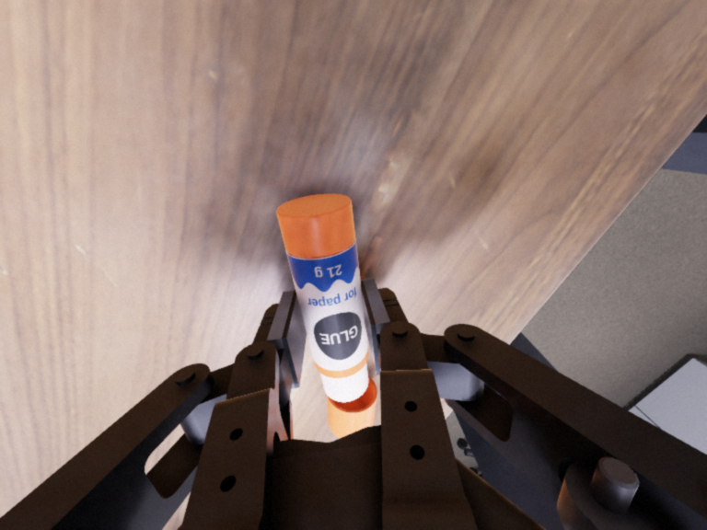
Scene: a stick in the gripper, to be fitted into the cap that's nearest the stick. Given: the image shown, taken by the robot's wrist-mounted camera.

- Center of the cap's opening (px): x=352, y=389
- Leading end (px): x=346, y=381
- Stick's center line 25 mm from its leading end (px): x=340, y=348
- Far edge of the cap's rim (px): x=352, y=371
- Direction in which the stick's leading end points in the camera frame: [0.11, 0.87, 0.49]
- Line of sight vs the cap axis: 39.4°
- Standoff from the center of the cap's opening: 6.6 mm
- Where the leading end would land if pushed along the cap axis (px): x=345, y=390
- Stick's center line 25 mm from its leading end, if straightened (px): x=347, y=346
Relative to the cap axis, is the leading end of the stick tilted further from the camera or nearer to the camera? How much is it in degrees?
3.0° further
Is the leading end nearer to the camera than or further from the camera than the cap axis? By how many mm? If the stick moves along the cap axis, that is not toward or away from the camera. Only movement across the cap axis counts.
0.4 mm nearer
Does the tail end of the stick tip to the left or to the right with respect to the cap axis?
Left
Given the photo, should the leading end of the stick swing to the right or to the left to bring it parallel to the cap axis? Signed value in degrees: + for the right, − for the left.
-8.3
